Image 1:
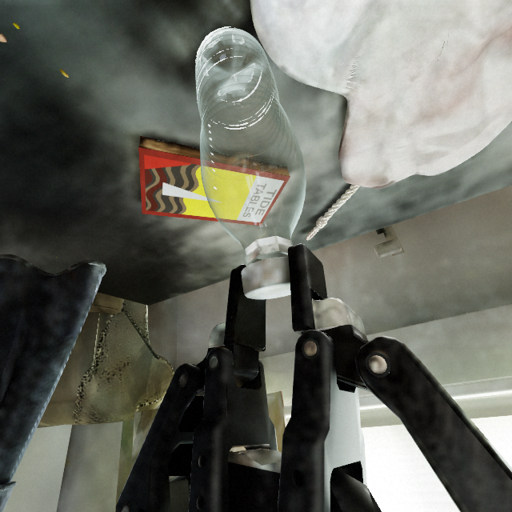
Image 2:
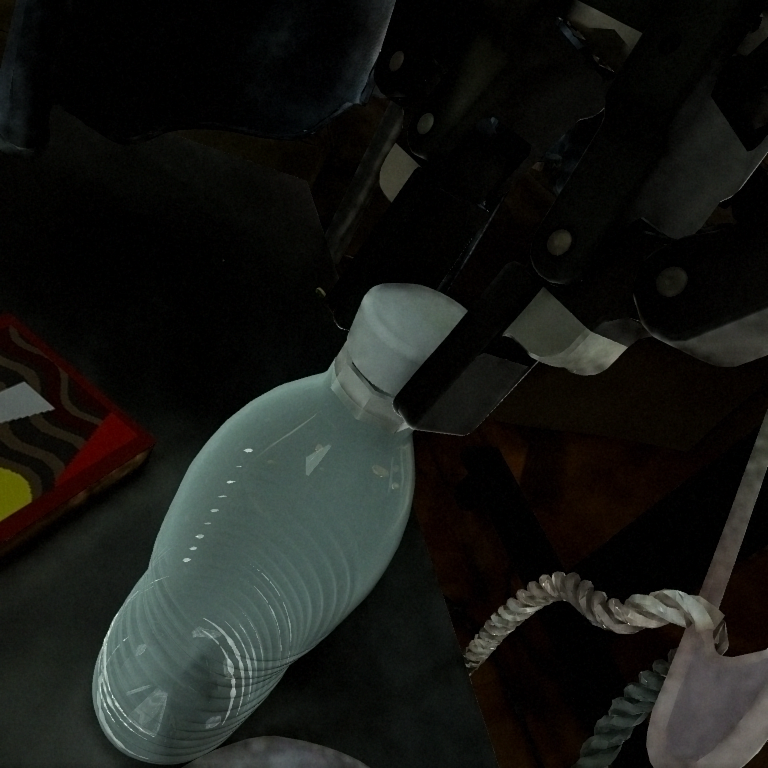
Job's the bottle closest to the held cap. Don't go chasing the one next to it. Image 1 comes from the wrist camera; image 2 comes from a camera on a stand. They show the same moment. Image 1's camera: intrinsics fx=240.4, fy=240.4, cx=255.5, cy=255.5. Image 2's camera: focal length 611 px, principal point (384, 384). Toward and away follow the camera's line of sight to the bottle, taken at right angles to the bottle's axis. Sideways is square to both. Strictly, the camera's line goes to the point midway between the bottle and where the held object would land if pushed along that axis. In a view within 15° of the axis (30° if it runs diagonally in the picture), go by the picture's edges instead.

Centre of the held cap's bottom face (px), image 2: (408, 360)

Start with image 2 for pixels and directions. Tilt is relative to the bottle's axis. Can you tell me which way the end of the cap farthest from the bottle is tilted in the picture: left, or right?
Left

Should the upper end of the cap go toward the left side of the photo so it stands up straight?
No

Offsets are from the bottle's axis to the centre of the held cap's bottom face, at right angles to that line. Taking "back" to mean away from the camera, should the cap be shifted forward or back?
forward

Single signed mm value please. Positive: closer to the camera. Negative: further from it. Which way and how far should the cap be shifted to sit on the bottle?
0.9
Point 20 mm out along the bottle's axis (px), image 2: (438, 302)
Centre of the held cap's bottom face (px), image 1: (271, 268)
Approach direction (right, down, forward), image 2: [-0.46, 0.67, 0.58]
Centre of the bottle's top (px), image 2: (393, 367)
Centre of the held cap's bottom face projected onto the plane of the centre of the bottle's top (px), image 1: (270, 262)
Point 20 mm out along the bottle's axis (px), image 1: (278, 302)
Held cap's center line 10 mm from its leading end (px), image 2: (425, 326)
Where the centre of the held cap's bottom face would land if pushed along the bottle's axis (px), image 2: (400, 370)
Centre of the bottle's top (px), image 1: (271, 263)
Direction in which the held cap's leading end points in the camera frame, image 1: [-0.15, -0.92, 0.36]
